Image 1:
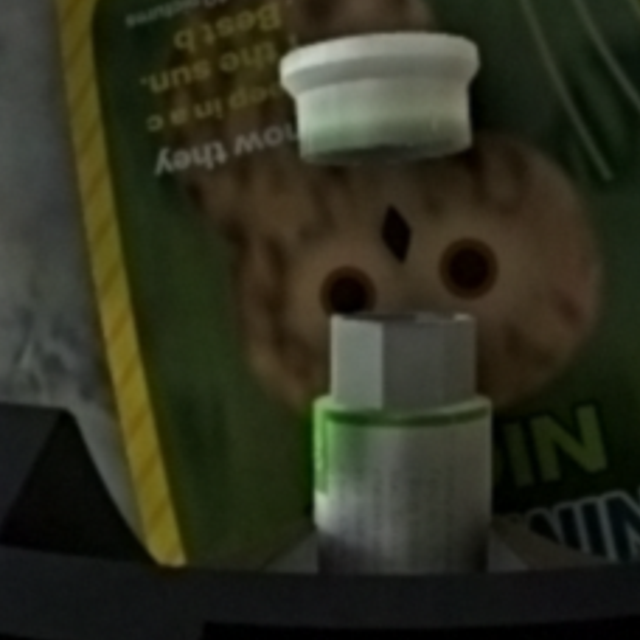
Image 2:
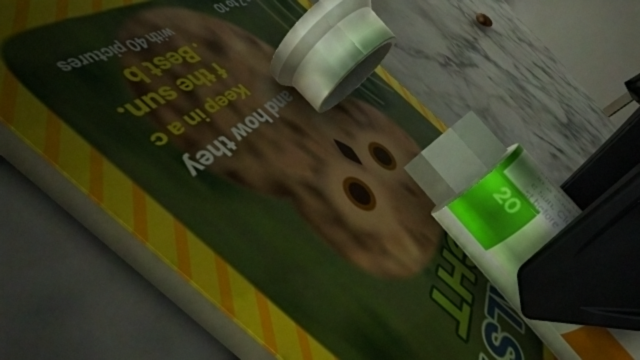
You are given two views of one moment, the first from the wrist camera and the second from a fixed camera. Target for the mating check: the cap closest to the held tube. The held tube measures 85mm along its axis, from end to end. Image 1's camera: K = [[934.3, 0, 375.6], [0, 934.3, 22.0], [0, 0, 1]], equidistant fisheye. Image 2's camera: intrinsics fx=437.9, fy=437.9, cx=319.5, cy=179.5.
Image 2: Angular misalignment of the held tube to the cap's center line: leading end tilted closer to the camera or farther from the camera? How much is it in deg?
4.2 degrees farther
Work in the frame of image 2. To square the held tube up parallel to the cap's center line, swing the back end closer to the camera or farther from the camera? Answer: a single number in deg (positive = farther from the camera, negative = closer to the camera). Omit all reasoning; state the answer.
4.2
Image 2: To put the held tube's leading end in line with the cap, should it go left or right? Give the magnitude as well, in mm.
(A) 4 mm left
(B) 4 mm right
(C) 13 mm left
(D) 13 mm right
A
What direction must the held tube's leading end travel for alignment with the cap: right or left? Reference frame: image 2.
left
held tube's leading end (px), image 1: (401, 316)
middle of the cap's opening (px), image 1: (386, 154)
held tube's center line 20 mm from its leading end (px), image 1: (402, 436)
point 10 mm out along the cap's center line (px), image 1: (390, 213)
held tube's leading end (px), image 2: (437, 139)
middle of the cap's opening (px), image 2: (357, 76)
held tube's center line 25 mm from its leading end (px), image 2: (501, 211)
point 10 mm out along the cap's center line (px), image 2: (381, 103)
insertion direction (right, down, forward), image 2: [-0.67, -0.74, 0.05]
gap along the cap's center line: 27 mm
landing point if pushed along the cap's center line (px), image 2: (368, 65)
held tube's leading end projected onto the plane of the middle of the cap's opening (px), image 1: (388, 151)
